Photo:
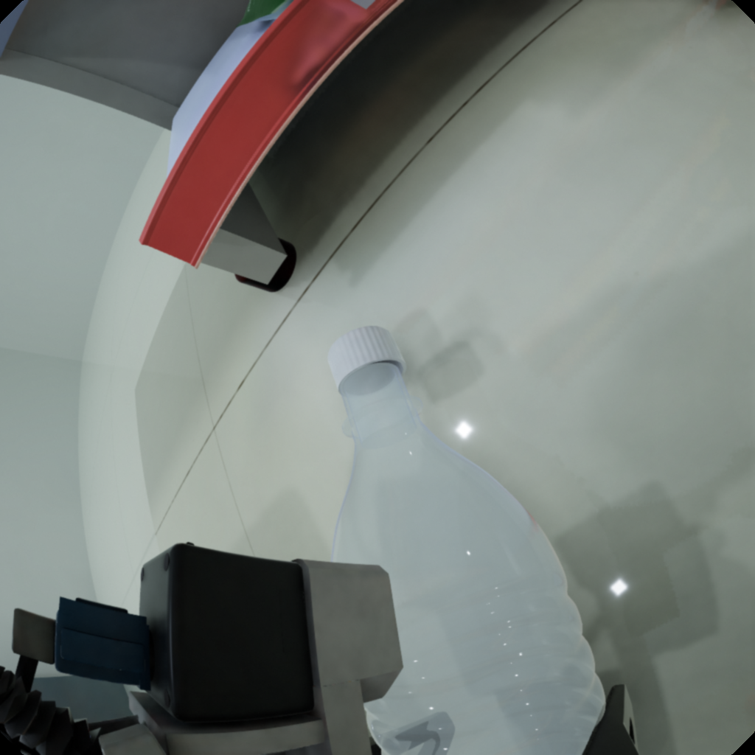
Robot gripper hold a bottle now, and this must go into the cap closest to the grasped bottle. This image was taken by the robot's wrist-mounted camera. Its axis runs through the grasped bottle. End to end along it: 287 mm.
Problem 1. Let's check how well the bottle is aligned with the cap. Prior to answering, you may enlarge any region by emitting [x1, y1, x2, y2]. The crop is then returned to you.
[250, 320, 530, 600]
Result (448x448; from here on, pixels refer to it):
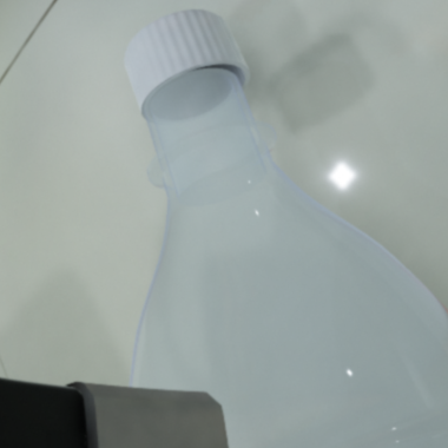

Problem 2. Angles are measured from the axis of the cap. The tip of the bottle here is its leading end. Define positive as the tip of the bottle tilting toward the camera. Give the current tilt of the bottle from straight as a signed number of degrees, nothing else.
-3

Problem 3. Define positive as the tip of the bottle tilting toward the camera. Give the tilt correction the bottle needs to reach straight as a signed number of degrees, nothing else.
3

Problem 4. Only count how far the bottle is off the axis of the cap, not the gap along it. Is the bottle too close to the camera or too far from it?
Too close

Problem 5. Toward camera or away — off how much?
4 mm toward the camera.

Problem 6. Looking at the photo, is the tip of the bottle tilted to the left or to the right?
To the right.

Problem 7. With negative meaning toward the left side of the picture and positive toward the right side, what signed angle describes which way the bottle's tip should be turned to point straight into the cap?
-2°

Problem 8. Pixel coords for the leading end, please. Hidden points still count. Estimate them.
[191, 97]

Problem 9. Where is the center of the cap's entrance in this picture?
[196, 94]

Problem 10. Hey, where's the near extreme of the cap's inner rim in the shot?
[187, 71]

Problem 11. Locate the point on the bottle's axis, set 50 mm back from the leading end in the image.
[258, 286]

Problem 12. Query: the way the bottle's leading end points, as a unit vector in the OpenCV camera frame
[-0.30, -0.83, 0.48]

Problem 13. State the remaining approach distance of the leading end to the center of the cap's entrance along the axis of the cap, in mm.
2 mm

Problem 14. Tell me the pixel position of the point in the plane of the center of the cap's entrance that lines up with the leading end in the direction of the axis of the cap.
[189, 91]

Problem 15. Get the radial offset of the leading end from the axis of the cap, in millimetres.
4 mm
